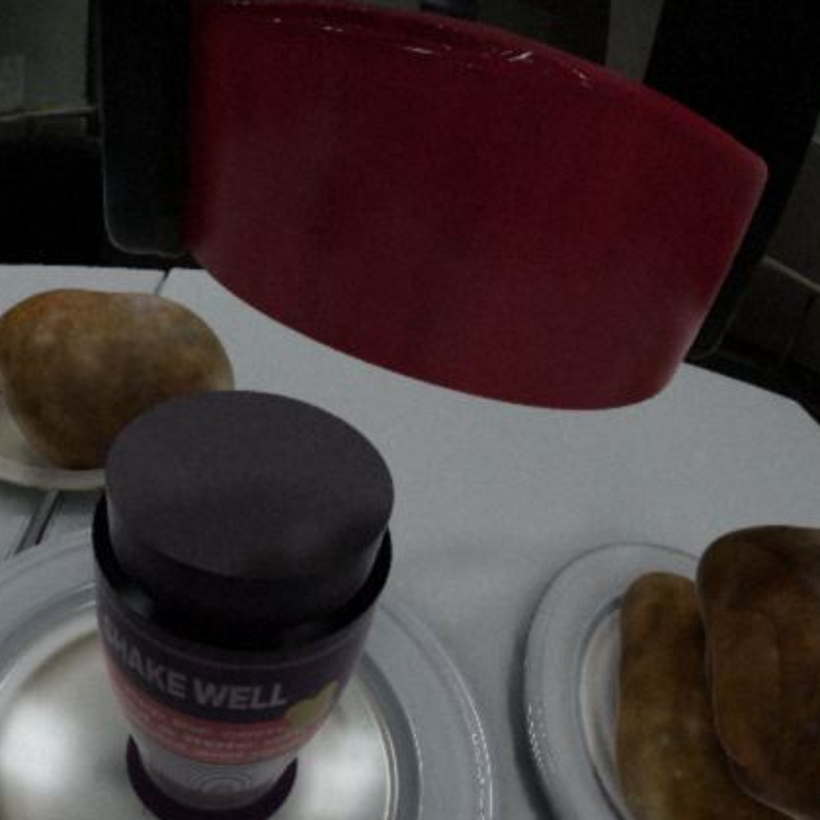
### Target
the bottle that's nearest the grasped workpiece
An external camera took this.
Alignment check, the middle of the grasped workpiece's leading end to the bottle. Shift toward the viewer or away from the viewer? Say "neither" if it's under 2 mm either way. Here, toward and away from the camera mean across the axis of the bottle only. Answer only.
Away
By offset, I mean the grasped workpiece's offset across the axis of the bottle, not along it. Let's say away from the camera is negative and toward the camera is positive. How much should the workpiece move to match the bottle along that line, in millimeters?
-8.6 mm
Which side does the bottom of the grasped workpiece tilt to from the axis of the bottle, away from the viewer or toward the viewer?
Away
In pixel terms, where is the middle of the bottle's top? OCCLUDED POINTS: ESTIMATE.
[251, 466]
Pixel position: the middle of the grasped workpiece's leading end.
[441, 245]
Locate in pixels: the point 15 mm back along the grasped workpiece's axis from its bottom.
[475, 97]
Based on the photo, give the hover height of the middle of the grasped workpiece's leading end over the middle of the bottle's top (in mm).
38.3
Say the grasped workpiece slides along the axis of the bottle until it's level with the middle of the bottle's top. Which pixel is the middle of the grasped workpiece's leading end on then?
[363, 531]
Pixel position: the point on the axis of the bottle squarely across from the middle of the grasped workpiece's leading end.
[283, 197]
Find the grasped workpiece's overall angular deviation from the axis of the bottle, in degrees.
7.3
